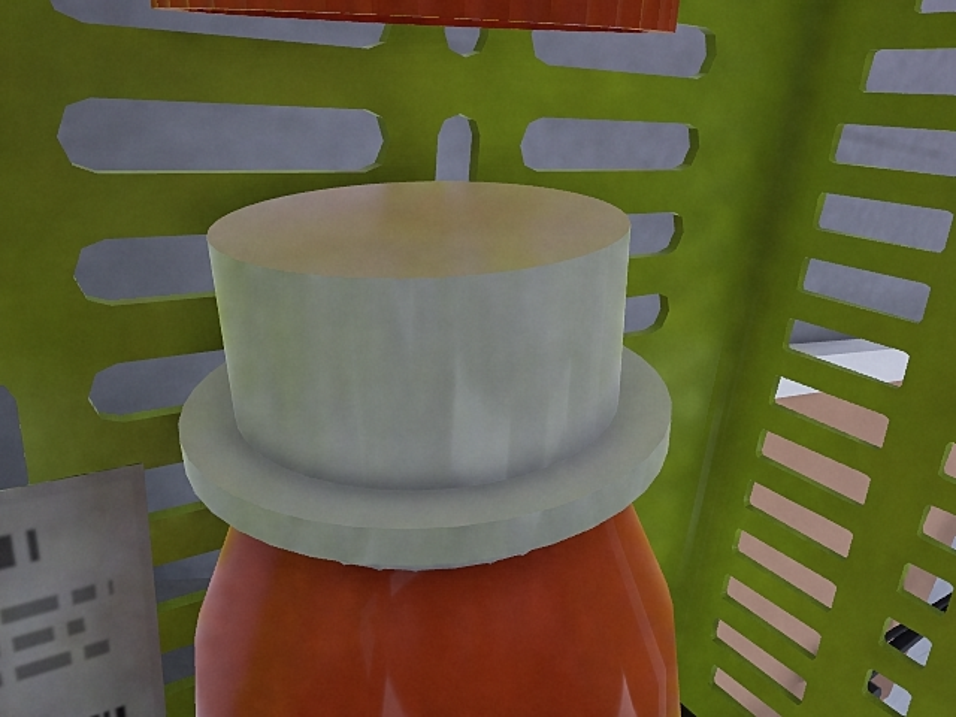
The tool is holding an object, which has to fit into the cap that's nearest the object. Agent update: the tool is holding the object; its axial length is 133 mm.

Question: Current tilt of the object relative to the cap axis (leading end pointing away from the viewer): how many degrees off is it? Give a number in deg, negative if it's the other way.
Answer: 0
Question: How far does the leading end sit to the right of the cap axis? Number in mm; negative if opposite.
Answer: +0.3
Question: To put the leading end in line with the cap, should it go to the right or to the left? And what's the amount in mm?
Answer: left, 0.3 mm
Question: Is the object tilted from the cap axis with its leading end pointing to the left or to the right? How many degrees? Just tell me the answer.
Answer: left, 3 deg
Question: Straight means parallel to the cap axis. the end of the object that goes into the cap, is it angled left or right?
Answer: left
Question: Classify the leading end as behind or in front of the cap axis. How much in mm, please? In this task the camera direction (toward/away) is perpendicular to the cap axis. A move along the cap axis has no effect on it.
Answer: Can't tell exactly from this view: somewhere between 14.0 mm in front and 15.0 mm behind. A closer look or another angle would help.
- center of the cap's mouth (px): (420, 22)
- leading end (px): (422, 217)
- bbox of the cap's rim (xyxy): [180, 9, 647, 32]
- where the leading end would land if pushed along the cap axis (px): (424, 21)
